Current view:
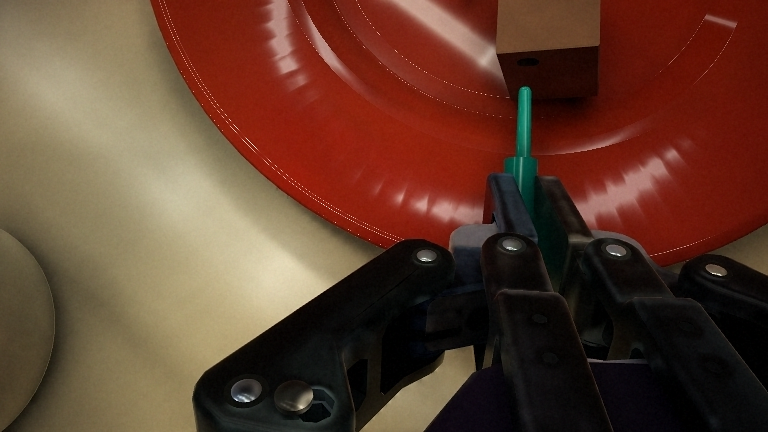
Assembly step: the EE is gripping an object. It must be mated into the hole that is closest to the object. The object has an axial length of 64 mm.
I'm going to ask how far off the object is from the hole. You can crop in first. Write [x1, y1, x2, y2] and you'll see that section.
[440, 30, 620, 210]
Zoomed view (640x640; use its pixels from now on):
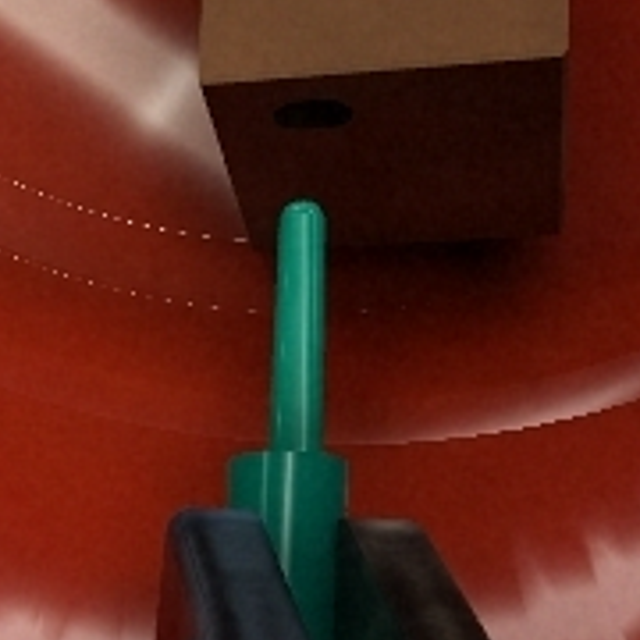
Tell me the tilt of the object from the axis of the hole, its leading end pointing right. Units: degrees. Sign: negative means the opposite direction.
-1
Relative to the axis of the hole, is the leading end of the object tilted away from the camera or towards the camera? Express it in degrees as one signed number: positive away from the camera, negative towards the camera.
-6
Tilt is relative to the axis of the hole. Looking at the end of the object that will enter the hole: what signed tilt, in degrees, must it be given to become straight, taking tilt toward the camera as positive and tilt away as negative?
-6°
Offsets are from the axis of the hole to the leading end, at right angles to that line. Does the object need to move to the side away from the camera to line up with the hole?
Yes
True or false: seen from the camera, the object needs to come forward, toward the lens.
False
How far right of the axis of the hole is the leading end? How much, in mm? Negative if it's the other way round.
-0.5
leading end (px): [302, 203]
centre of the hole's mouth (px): [312, 114]
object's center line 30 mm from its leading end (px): [292, 560]
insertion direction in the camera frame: [0.09, -0.98, 0.20]
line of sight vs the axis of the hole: 63 deg
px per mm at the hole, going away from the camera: 5.5
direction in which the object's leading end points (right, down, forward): [0.05, -0.99, 0.11]
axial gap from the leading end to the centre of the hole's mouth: 9.2 mm
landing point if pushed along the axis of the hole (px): [306, 102]
